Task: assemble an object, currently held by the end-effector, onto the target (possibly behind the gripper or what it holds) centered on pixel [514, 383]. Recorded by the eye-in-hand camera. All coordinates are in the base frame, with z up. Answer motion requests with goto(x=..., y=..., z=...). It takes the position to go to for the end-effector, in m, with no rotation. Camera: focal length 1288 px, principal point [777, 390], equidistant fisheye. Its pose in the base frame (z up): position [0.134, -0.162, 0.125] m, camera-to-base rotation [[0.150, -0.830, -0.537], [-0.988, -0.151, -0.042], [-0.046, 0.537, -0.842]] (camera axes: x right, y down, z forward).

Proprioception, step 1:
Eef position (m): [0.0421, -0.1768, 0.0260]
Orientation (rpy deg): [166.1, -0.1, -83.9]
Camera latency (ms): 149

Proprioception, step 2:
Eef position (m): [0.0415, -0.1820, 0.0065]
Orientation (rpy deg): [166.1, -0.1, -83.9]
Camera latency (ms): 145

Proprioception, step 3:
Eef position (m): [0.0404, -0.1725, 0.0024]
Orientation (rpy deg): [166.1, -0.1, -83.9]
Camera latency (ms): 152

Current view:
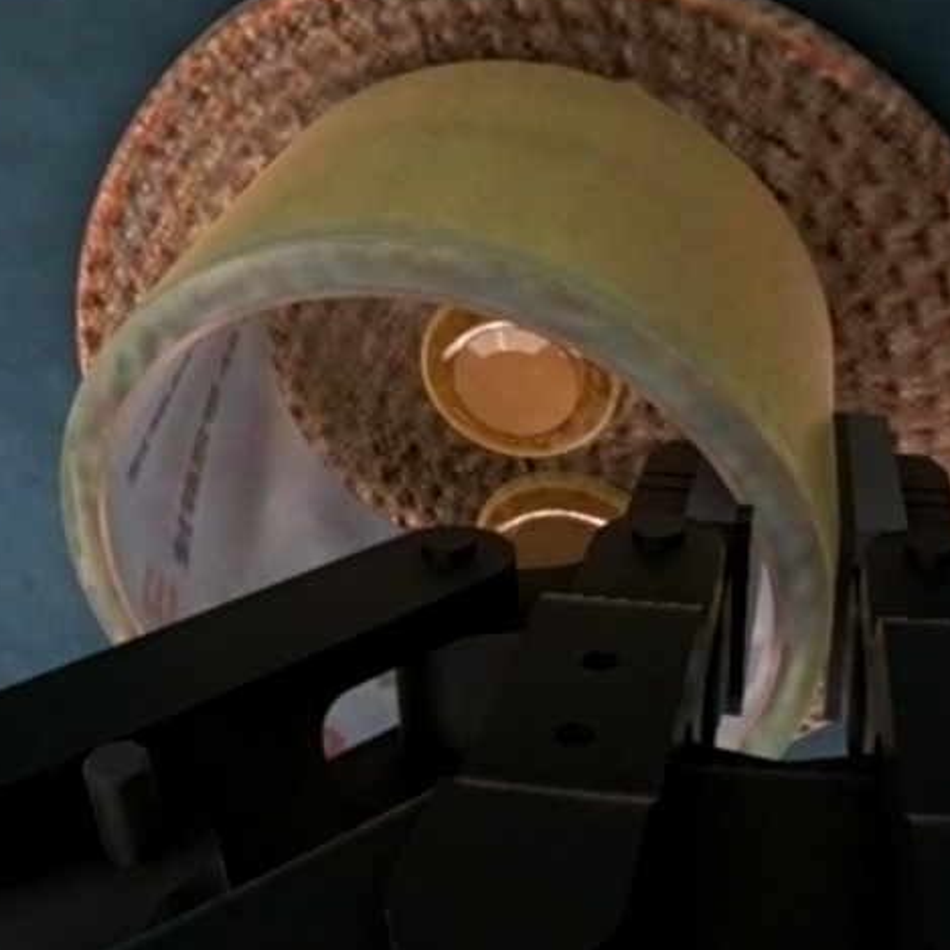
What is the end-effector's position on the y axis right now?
-0.1725
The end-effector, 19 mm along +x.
goto(x=0.0594, y=-0.1725, z=0.0024)
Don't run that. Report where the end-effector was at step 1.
[0.0421, -0.1768, 0.0260]
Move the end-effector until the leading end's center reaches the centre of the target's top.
goto(x=0.0355, y=-0.1718, z=0.0007)
